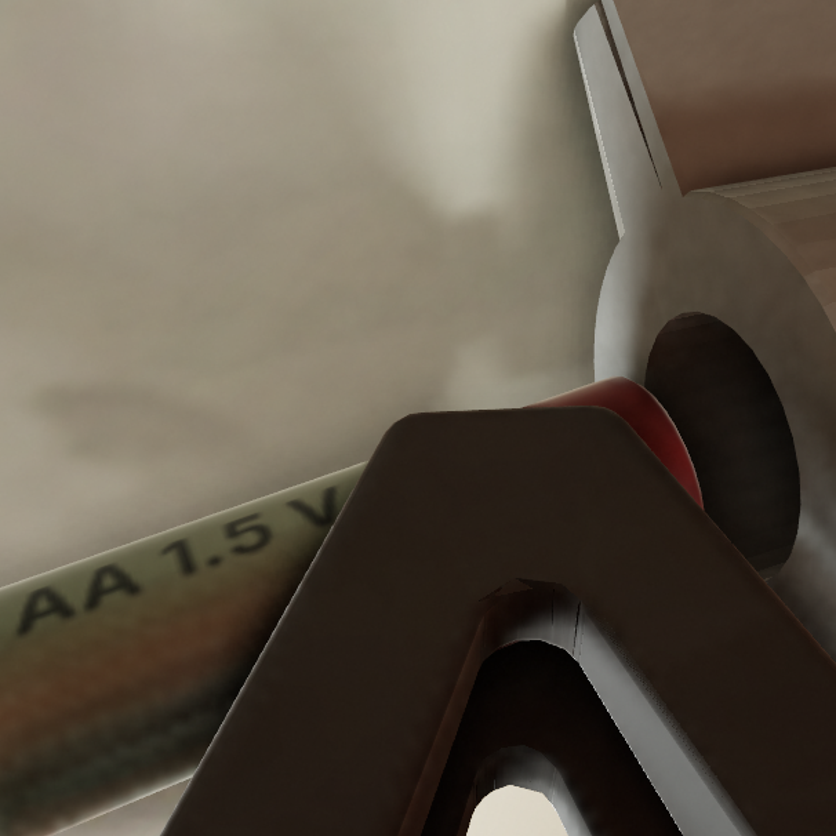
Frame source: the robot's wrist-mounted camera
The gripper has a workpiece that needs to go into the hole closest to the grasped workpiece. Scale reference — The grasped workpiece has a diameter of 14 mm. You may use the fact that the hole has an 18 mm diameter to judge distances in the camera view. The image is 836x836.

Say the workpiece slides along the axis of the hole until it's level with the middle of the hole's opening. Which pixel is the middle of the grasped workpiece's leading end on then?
[676, 462]
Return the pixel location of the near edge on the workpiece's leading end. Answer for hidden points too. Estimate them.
[709, 454]
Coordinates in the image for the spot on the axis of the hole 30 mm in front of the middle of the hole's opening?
[261, 568]
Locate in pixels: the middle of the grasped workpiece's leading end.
[669, 464]
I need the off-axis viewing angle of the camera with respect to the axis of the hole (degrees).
60°
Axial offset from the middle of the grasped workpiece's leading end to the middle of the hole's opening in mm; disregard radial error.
0.6 mm
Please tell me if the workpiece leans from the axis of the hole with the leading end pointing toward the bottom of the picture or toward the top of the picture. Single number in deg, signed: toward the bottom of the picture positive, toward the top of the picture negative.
-5
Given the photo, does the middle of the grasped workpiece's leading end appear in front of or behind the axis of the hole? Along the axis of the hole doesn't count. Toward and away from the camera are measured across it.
behind
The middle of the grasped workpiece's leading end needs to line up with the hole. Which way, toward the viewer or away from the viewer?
toward
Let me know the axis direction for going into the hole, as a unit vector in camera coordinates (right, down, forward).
[0.90, -0.17, 0.41]
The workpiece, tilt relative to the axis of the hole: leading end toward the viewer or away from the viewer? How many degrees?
toward, 5°
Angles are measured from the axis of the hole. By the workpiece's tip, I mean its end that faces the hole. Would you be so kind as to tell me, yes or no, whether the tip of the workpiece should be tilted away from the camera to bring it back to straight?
Yes
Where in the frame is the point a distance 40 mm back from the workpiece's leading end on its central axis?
[77, 690]
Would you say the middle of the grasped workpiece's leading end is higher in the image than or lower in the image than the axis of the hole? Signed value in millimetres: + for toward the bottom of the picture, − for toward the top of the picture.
+0.3
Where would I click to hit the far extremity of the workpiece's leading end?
[635, 472]
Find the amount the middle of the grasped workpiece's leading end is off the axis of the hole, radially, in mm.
5.6 mm
